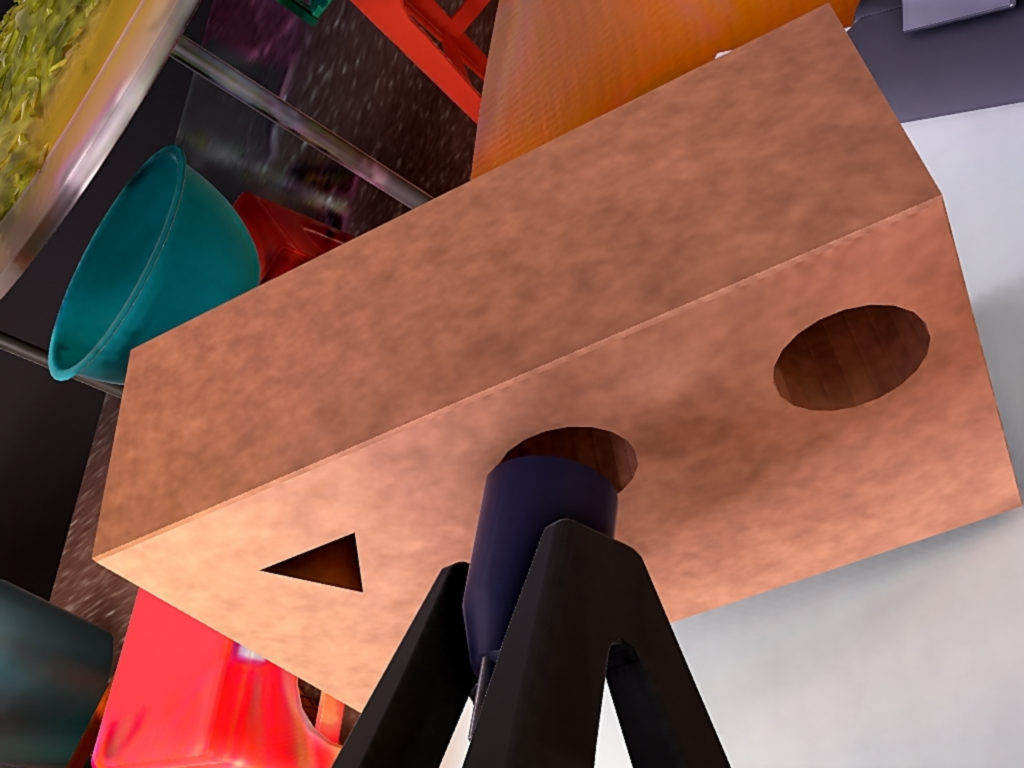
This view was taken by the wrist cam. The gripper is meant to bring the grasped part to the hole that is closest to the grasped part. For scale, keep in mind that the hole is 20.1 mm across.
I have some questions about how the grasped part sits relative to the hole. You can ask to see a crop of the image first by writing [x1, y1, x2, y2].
[390, 180, 760, 550]
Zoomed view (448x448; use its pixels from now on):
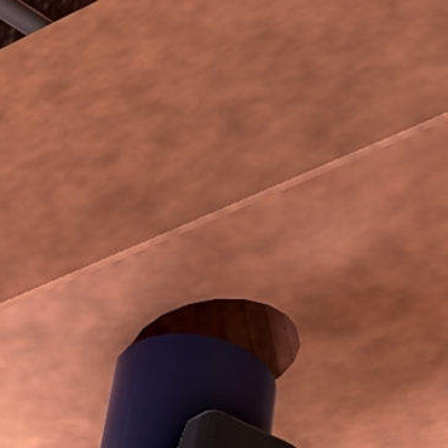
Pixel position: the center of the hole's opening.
(214, 353)
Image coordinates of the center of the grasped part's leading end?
(194, 381)
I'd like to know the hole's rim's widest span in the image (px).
173 px
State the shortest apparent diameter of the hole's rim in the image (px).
101 px
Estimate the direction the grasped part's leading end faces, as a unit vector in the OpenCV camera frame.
[0.15, -0.77, 0.63]
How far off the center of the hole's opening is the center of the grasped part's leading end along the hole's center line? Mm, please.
5 mm
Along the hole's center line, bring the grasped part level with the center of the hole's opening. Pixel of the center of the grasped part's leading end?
(189, 344)
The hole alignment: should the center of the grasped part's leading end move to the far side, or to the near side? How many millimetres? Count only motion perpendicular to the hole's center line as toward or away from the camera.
Far side, 2 mm
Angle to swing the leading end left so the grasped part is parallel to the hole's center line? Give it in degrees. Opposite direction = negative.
+15
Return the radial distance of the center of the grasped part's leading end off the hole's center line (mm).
4 mm
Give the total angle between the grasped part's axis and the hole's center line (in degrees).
15 deg
